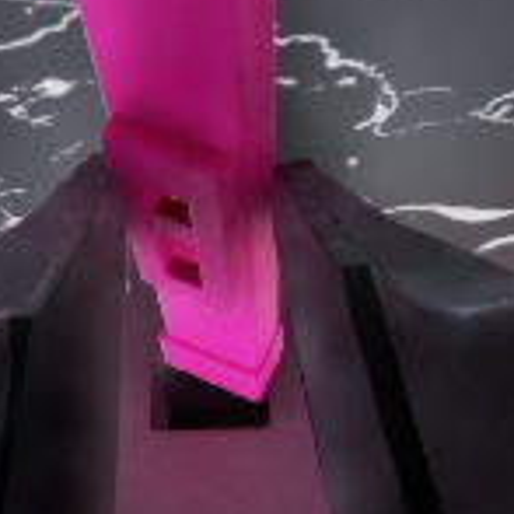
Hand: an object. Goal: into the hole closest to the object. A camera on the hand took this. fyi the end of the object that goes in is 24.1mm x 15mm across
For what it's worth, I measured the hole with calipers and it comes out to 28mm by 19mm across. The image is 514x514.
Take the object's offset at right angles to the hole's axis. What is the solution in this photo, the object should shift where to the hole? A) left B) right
A

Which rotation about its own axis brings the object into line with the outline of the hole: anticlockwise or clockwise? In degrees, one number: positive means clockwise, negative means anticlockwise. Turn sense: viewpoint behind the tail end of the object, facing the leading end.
-25.4

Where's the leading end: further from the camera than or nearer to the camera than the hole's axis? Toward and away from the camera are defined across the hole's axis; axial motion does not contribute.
Further

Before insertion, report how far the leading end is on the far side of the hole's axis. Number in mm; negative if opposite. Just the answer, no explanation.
4.3

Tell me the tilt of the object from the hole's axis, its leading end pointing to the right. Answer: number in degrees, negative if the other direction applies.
-0.6

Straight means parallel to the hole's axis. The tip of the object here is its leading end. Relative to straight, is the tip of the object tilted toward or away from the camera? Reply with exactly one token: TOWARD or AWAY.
AWAY

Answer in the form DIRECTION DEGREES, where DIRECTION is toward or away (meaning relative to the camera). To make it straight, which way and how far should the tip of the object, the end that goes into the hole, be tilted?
toward 6.2

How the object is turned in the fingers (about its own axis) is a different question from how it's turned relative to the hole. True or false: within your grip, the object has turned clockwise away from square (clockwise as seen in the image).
True

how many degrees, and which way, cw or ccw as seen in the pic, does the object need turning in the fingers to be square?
29.2° ccw
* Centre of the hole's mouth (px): x=209, y=390
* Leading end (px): x=223, y=355
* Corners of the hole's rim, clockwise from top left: x=152, y=355, x=267, y=351, x=270, y=427, x=148, y=431
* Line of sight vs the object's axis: 20.0°
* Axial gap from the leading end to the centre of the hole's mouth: 7.7 mm
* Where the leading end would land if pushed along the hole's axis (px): x=226, y=369
